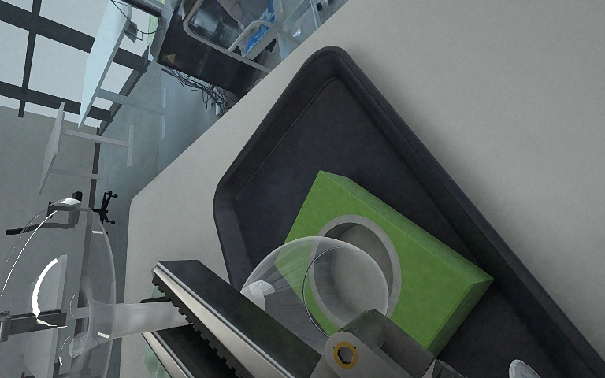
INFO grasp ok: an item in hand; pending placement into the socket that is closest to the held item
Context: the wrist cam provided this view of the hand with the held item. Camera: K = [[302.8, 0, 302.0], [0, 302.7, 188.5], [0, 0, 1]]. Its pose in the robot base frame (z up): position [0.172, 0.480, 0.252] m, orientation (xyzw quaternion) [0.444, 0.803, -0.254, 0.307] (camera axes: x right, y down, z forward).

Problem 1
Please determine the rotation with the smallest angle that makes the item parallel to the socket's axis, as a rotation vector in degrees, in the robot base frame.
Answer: [10, 12, 0]

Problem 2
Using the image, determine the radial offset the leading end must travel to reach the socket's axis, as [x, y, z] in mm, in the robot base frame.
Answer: [-10.3, -11.5, 0.0]

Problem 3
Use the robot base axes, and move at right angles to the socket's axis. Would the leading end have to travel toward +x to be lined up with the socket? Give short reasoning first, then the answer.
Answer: Move toward the bottom of the picture ≈ -15.4 mm, along [0.69, 0.72, 0.00]
Move away from the viewer ≈ 0.6 mm, along [0.72, -0.69, 0.00]
x: -15.4 × 0.69 + 0.6 × 0.72 = -10.2 mm
Answer: No

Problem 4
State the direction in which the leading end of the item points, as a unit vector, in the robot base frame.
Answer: [0.21, -0.17, -0.96]

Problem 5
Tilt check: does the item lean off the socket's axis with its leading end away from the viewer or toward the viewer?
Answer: Away

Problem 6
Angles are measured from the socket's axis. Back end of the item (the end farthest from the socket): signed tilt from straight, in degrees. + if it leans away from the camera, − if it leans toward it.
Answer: -16°
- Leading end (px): (343, 292)
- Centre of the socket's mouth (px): (348, 271)
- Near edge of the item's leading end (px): (388, 288)
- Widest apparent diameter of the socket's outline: 102 px
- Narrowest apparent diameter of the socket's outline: 78 px
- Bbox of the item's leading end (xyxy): [303, 245, 389, 343]
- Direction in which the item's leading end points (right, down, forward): [0.51, 0.23, 0.83]
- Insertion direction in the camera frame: [0.72, 0.14, 0.68]
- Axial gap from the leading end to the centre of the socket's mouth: 11.9 mm
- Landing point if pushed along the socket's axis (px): (352, 291)
